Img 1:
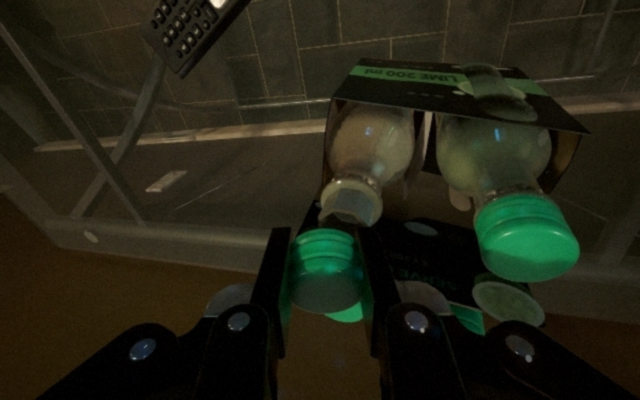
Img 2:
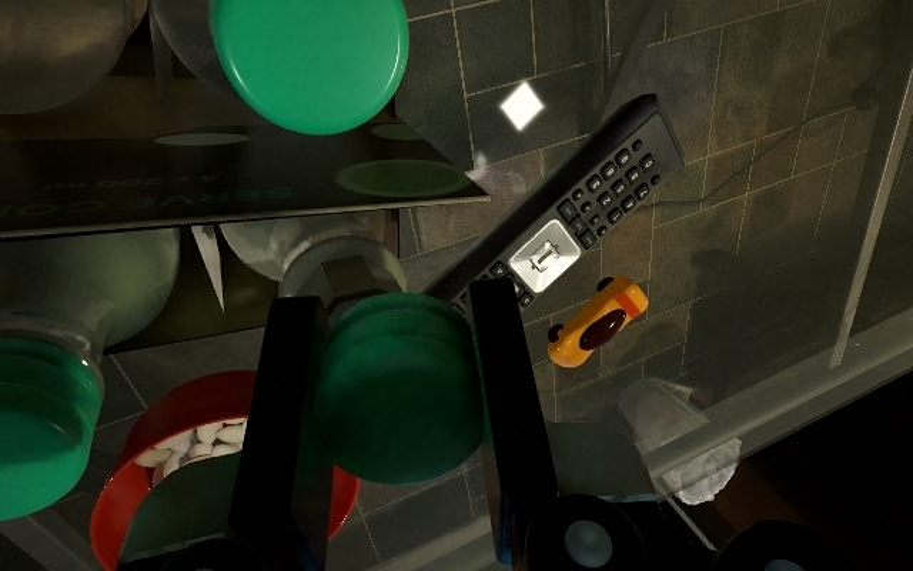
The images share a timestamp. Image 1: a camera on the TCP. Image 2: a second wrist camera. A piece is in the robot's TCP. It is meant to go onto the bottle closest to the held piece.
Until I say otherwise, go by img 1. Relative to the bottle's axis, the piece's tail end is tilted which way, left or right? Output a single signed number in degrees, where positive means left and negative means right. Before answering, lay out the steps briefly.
Leading end at (324, 252)
10 mm back along its center line: (324, 276)
If it were straight, that would be at (316, 274)
The difference has a component of 8.3 px right
At about 3.02 px/mm, that's 8.3 / 3.02 = 2.7 mm
Its tail end leans asin(2.7 / 10) = 16° that way, so its leading end points left
Final answer: -16
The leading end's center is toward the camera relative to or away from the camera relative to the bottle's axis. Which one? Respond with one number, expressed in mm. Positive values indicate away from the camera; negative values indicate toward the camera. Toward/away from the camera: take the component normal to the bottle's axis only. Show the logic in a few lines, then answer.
Img 1: leading end at (324, 252), bottle at (342, 229)
Img 2: leading end at (401, 356), bottle at (363, 337)
Let g be the gap along the axis, d the offset away from img 1's camera, and s the offset to the right in img 1
s ≈ -3.5 mm
In img 1 it looks 9.9 mm out along the axis: 0.71 g + 0.71 d + 0.02 s = 9.9
In img 2 it looks 5.4 mm out along the axis: 0.61 g - 0.73 d - 0.32 s = 5.4
Solving: g = 10.8 mm, d = 3.2 mm
Final answer: 3.2
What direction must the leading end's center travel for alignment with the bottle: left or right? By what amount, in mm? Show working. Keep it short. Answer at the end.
Leading end at (324, 252), bottle at (342, 229)
Gap along the axis ≈ 10.9 mm
Pushed straight on, it lands at (332, 232)
Its miss has a component of 9.2 px left
Scale that way ≈ 2.61 px/mm
Offset = 9.2 / 2.61 = 3.5 mm
Final answer: Right, 3.5 mm
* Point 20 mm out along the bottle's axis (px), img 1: (329, 270)
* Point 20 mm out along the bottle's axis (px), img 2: (394, 409)
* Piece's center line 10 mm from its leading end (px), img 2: (402, 396)
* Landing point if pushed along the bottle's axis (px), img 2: (384, 321)
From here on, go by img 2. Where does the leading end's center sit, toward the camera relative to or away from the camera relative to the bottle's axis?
Toward
